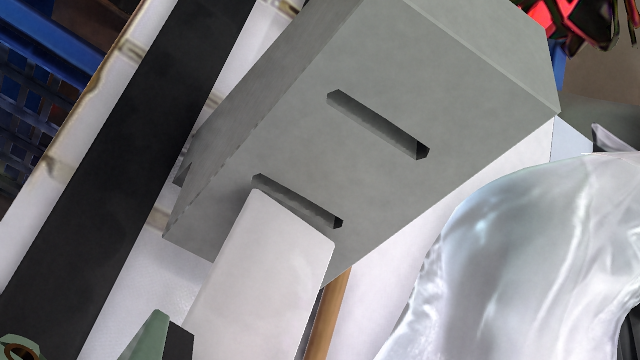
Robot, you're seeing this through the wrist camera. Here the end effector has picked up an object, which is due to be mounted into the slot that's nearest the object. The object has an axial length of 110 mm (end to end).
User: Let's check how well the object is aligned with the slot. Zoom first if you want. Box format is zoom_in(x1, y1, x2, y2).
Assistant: zoom_in(170, 90, 440, 360)
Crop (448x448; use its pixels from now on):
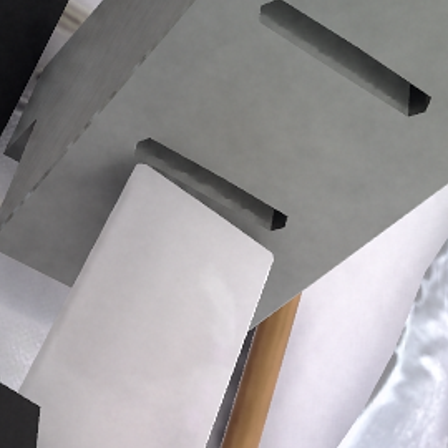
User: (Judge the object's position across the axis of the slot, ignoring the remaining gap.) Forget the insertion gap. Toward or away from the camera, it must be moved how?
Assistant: Toward the camera
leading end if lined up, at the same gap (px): [208, 204]
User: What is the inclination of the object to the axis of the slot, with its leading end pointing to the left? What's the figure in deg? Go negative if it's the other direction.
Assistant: -9
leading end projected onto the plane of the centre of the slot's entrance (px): [211, 194]
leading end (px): [206, 212]
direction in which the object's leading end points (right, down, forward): [0.29, -0.68, 0.67]
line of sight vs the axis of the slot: 49 degrees
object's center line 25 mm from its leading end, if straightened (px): [184, 310]
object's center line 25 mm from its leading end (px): [165, 306]
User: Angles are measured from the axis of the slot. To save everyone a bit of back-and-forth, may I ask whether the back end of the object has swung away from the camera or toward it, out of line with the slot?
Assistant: Away
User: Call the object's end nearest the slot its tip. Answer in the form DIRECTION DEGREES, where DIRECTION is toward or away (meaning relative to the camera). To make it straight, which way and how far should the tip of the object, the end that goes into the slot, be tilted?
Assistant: away 2
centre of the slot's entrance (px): [212, 185]
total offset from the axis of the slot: 3 mm
